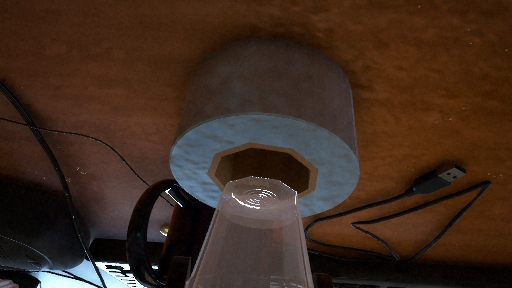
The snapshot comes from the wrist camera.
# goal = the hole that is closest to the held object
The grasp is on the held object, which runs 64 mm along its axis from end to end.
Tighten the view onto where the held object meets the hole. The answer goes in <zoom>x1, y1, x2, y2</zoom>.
<zoom>140, 20, 400, 280</zoom>
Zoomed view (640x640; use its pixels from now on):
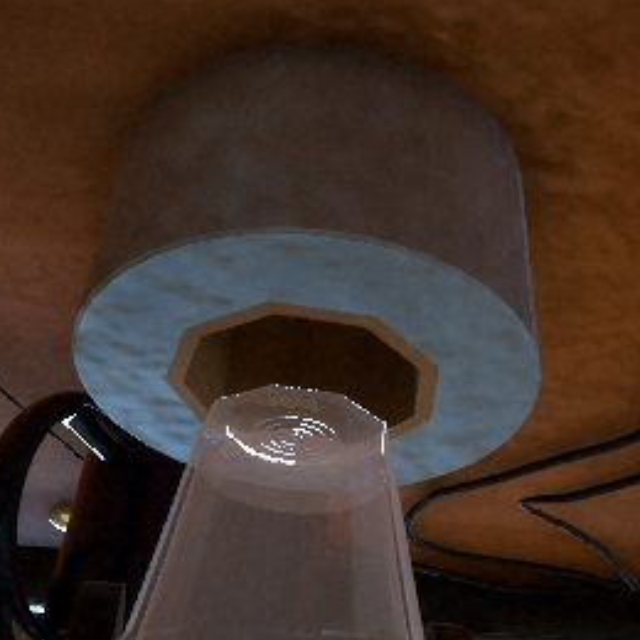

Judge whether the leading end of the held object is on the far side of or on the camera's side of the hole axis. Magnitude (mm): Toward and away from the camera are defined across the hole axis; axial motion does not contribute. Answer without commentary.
camera's side, 12 mm

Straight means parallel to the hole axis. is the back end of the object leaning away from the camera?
yes
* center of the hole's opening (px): (302, 387)
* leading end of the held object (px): (294, 431)
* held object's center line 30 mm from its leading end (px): (279, 600)
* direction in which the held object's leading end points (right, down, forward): [0.09, -0.81, 0.58]
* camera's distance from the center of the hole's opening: 18.2 cm
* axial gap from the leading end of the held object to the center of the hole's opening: 17 mm
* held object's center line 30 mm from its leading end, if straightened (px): (278, 598)
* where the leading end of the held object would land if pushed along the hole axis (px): (302, 353)
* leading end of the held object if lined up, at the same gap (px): (294, 463)
